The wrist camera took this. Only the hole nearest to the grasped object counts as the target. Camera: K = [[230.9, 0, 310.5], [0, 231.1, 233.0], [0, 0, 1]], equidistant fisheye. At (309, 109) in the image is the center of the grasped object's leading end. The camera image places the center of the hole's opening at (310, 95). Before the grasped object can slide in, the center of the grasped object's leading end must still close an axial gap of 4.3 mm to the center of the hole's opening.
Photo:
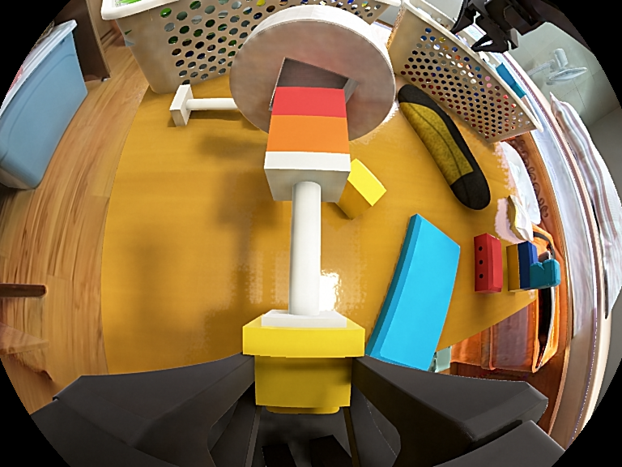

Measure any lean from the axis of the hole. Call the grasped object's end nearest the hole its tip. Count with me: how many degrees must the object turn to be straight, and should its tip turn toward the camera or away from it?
3 degrees, away from the camera.
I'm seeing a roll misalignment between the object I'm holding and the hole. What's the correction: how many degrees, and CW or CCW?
16° CW
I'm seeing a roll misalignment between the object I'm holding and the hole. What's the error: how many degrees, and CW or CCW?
16° CCW
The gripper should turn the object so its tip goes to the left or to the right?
So the tip goes to the right.
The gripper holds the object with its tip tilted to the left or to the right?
The tip is tilted to the left.
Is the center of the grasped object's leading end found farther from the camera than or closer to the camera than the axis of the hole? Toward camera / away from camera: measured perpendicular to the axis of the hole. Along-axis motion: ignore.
Farther
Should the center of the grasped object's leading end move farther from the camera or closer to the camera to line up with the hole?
Closer
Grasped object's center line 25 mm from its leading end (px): (307, 147)
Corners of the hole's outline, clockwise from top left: (284, 56), (360, 82), (330, 127), (268, 110)
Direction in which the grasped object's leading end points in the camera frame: [0.02, -0.97, 0.24]
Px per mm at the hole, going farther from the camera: 1.4
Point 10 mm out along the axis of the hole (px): (308, 107)
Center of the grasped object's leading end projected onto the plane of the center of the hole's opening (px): (309, 104)
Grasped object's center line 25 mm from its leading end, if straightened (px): (303, 145)
